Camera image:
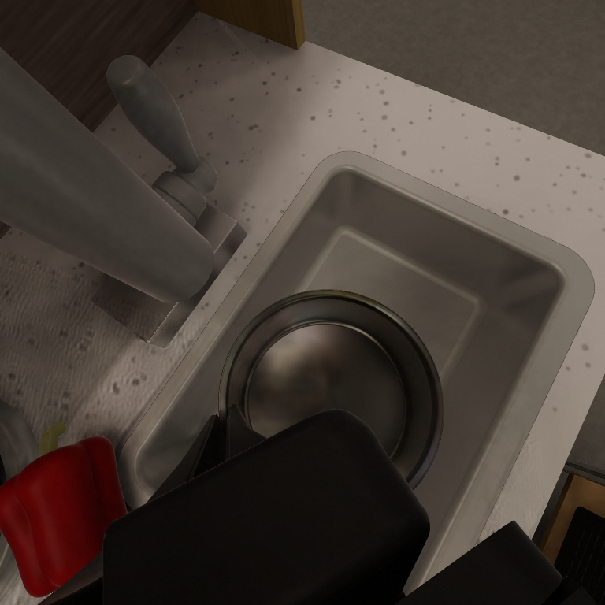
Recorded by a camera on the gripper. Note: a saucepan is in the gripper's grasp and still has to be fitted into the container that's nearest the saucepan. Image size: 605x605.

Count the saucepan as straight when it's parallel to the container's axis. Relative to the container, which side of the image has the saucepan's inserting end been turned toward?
Left
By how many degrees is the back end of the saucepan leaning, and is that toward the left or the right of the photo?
6°, toward the right.
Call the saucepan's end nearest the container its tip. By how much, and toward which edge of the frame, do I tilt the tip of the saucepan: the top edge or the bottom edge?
10° toward the top edge
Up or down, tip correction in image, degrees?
Up 10°
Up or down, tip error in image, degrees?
Down 10°
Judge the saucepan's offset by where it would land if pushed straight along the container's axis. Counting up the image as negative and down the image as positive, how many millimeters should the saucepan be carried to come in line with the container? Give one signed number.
-13 mm
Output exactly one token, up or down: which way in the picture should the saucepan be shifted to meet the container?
up
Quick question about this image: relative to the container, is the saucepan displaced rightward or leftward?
It's displaced leftward.
